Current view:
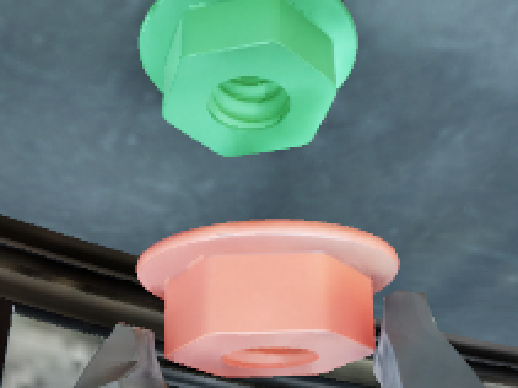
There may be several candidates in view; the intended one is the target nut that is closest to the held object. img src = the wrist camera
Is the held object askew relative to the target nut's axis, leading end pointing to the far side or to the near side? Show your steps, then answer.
Leading end at (267, 265)
10 mm back along its center line: (269, 337)
If it were straight, that would be at (269, 331)
The difference has a component of 7.6 px to the far side
At about 3.53 px/mm, that's 7.6 / 3.53 = 2.2 mm
Its tail end leans asin(2.2 / 10) = 13° that way, so its leading end points to the near side
Final answer: near side

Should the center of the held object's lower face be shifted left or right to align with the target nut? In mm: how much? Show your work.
Leading end at (267, 265), target nut at (248, 105)
Gap along the axis ≈ 26.5 mm
Pushed straight on, it lands at (264, 114)
Its miss has a component of 16.0 px right
Scale that way ≈ 6.7 px/mm
Offset = 16.0 / 6.7 = 2.4 mm
Final answer: left, 2.4 mm

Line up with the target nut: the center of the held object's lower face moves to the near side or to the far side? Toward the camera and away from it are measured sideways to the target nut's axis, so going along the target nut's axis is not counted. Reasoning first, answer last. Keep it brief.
Leading end at (267, 265), target nut at (248, 105)
Gap along the axis ≈ 26.5 mm
Pushed straight on, it lands at (264, 114)
Its miss has a component of 9.2 px to the far side
Scale that way ≈ 4.39 px/mm
Offset = 9.2 / 4.39 = 2.1 mm
Final answer: near side
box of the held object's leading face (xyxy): [136, 216, 398, 302]
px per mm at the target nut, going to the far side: 4.4
